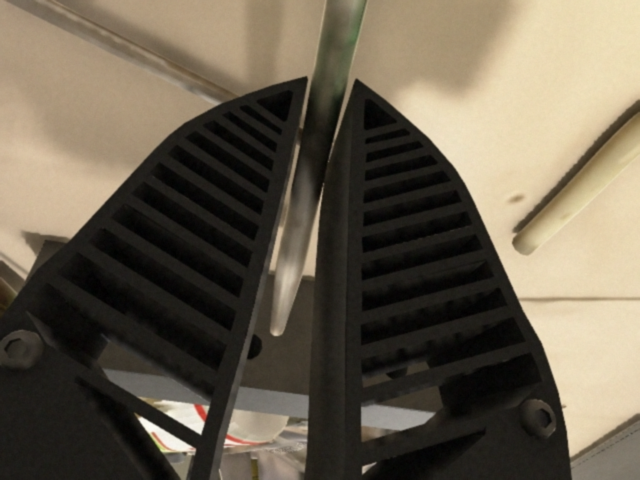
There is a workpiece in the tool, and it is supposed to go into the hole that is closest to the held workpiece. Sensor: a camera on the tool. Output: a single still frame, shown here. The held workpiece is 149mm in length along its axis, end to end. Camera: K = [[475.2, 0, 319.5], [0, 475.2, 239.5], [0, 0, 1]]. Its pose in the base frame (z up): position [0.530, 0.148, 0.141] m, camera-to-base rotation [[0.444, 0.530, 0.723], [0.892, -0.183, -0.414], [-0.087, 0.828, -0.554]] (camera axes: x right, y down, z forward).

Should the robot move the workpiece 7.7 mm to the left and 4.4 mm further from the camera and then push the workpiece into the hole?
Yes. It's already straight, so go ahead.
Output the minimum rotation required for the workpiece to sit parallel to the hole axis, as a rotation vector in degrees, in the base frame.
[0, 0, 0]
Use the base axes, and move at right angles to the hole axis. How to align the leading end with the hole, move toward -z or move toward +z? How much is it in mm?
-z, 4.4 mm
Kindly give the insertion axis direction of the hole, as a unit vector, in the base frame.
[0.81, -0.58, 0.00]
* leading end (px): (276, 329)
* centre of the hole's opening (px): (248, 346)
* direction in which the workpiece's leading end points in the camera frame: [-0.16, 0.54, 0.83]
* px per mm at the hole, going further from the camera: 2.8
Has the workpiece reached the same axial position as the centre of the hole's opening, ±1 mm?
no
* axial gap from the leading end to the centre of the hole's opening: 28.9 mm
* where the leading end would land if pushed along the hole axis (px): (269, 361)
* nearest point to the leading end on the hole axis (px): (252, 311)
